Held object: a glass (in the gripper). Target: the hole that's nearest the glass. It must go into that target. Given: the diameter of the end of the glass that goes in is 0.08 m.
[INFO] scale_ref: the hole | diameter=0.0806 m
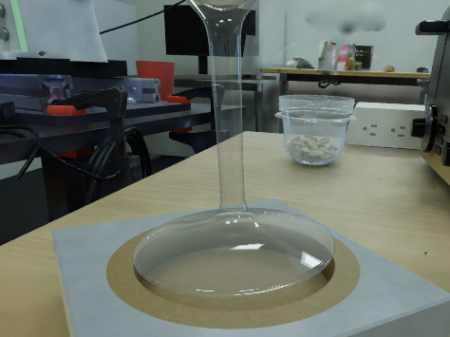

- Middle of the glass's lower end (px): (235, 245)
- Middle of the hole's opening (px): (236, 256)
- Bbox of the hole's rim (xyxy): [133, 221, 334, 311]
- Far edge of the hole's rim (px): (236, 221)
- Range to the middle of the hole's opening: 17.3 cm
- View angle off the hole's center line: 64 deg
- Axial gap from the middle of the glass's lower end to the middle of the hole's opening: 4.8 mm
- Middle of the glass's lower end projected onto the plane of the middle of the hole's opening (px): (235, 256)
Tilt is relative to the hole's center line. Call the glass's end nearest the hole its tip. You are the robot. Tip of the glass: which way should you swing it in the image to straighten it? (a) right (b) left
b
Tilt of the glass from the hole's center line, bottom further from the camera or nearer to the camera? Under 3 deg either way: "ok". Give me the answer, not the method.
ok
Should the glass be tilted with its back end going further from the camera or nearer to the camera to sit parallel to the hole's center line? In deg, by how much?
1 deg further
